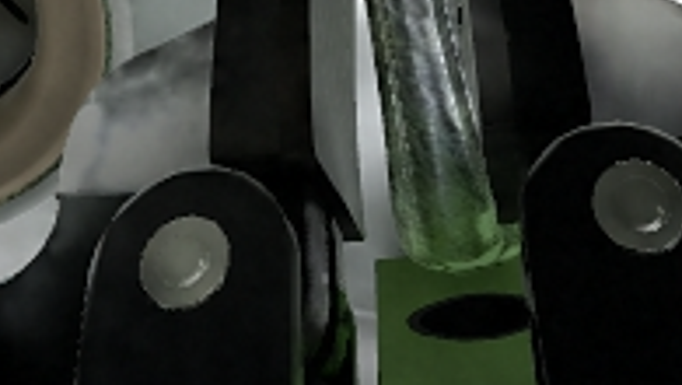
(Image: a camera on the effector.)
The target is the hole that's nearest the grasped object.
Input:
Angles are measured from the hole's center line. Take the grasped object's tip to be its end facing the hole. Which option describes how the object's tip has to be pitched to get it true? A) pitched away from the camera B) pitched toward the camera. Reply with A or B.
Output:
A
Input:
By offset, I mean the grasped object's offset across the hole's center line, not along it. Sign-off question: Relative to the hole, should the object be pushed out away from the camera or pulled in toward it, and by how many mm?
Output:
In toward the camera, 3.1 mm
